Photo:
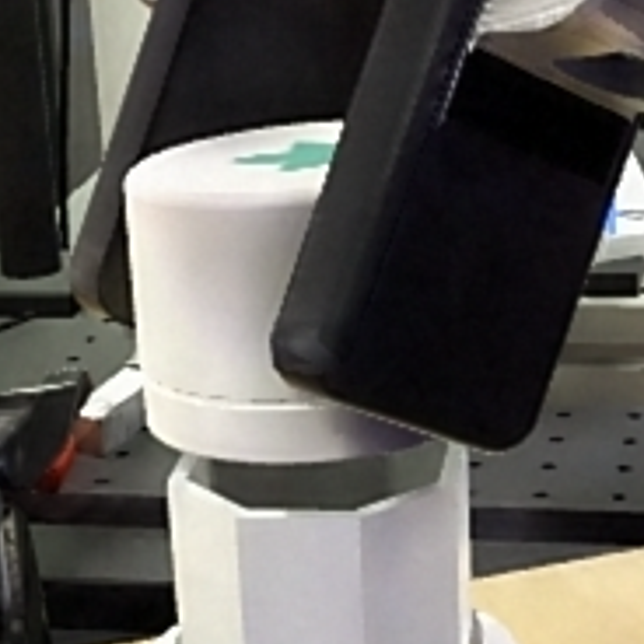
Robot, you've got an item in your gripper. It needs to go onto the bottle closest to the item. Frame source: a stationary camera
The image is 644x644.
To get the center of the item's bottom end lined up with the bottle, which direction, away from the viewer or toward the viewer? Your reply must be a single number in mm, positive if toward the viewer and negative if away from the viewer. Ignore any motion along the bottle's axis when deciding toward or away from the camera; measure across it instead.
4

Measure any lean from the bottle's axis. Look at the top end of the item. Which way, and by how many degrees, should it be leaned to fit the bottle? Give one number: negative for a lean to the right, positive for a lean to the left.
-2°

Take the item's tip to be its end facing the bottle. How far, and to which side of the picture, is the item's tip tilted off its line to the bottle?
2° to the right

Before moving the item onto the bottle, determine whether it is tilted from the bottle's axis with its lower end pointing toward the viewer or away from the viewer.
toward

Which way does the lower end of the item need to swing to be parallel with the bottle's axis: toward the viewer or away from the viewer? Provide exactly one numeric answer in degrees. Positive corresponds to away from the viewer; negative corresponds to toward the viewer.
3
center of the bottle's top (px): [318, 460]
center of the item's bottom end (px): [328, 404]
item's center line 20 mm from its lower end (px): [307, 163]
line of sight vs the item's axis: 73°
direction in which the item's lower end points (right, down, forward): [0.10, 0.94, 0.34]
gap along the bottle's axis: 3 mm
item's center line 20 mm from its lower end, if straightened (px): [316, 165]
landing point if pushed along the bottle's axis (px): [330, 442]
